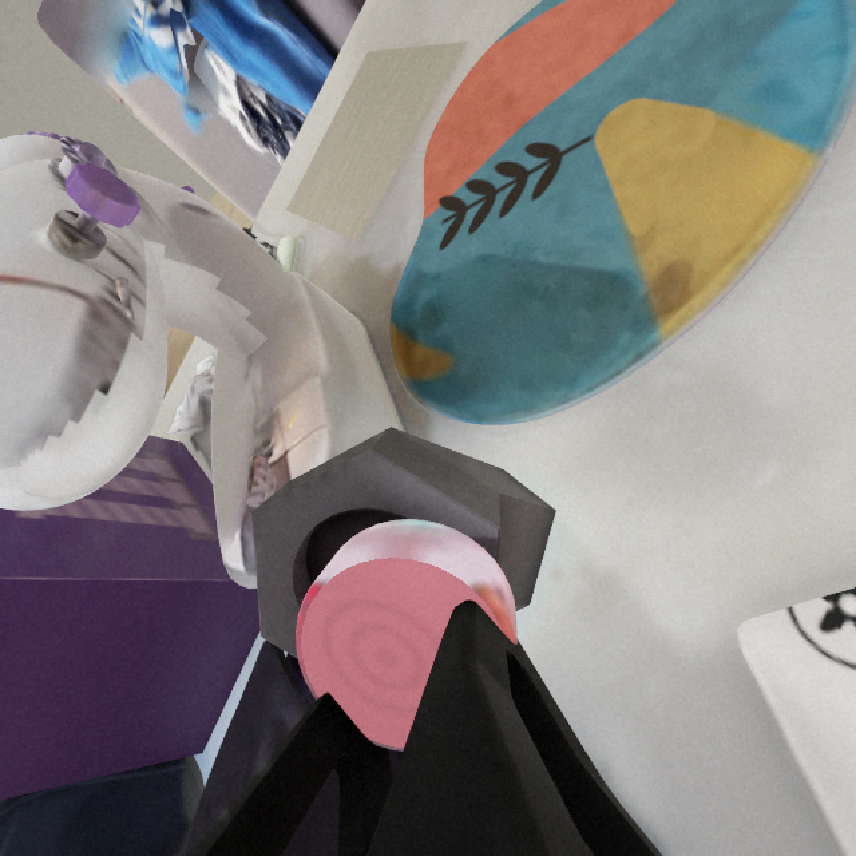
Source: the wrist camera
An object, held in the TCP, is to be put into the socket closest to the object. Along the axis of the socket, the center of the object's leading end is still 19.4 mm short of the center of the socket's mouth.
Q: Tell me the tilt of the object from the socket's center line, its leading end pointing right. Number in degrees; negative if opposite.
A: 2
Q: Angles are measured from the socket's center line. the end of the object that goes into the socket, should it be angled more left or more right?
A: left
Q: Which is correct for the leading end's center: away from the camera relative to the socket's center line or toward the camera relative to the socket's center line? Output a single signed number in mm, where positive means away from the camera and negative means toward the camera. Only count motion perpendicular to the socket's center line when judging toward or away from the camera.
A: -11
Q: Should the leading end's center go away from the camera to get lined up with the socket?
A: Yes
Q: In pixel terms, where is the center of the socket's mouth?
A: (372, 586)
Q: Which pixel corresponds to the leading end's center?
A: (416, 609)
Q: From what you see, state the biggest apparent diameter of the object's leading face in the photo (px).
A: 195 px
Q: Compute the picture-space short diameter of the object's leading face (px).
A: 173 px
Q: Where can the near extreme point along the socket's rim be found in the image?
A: (397, 513)
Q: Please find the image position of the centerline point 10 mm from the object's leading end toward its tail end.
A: (408, 633)
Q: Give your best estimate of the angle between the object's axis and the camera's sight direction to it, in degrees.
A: 32°
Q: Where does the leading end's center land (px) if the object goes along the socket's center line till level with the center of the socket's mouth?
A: (427, 568)
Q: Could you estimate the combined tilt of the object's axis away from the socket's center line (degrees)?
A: 3°
